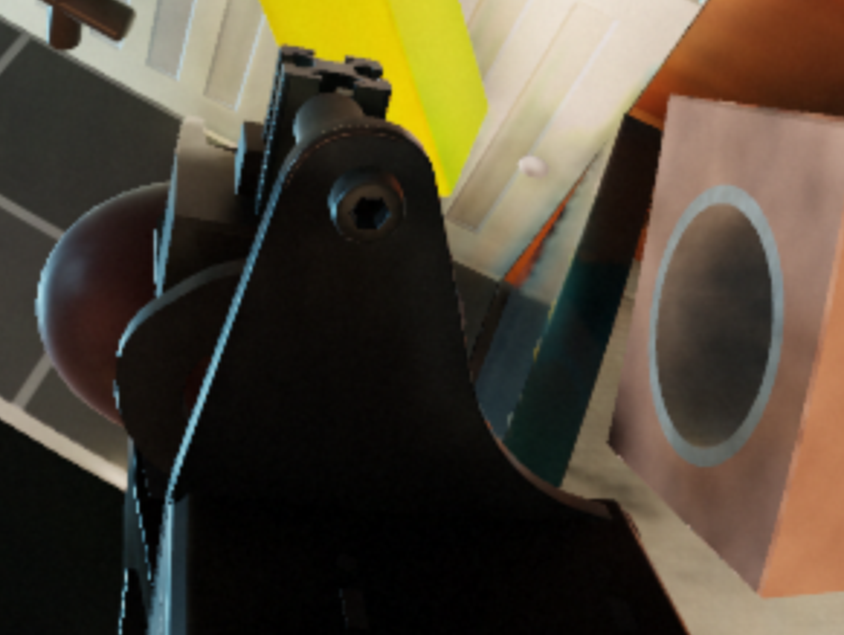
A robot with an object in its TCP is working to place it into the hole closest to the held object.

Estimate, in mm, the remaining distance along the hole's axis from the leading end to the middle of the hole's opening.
43 mm

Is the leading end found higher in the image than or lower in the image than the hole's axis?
lower

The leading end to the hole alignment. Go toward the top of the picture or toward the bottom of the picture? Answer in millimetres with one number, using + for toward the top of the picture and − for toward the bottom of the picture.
2

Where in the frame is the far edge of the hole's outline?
[656, 323]

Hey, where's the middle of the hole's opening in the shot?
[708, 325]

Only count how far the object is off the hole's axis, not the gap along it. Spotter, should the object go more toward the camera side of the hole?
No

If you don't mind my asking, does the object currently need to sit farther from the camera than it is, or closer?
farther

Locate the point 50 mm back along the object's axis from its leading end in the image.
[120, 306]

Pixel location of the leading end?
[462, 322]

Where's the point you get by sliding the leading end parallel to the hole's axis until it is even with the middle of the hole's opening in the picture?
[716, 339]
